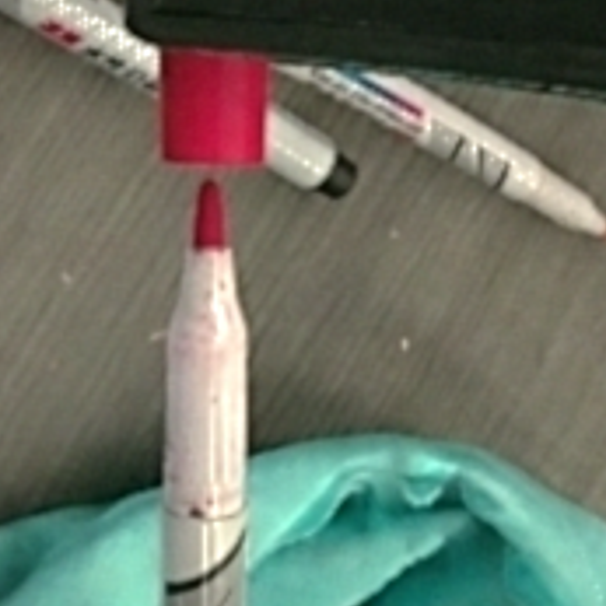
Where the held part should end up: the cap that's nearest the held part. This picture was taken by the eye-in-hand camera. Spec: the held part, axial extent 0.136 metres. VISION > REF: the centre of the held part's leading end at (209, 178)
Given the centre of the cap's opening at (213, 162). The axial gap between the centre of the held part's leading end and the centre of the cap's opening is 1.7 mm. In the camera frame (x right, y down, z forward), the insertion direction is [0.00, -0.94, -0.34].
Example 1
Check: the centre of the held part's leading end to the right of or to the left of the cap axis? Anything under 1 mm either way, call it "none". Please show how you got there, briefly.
Leading end at (209, 178), cap at (213, 162)
Gap along the axis ≈ 1.7 mm
Pushed straight in, it lands at (210, 162)
Its miss has a component of 3.0 px to the left
Scale that way ≈ 9.93 px/mm
Offset = 3.0 / 9.93 = 0.3 mm
Answer: none
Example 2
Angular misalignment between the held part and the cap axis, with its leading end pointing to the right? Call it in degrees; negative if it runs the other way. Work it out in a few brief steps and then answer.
Leading end at (209, 178)
30 mm back along its center line: (205, 451)
If it were straight, that would be at (206, 460)
The difference has a component of 1.1 px to the left
At about 9.23 px/mm, that's 1.1 / 9.23 = 0.1 mm
Its rear end leans asin(0.1 / 30) = 0° that way
Answer: 0
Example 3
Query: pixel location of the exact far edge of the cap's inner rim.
(213, 159)
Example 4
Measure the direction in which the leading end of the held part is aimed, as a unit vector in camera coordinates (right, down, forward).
[0.00, -0.91, -0.42]
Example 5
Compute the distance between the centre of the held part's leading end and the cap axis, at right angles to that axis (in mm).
0.3 mm
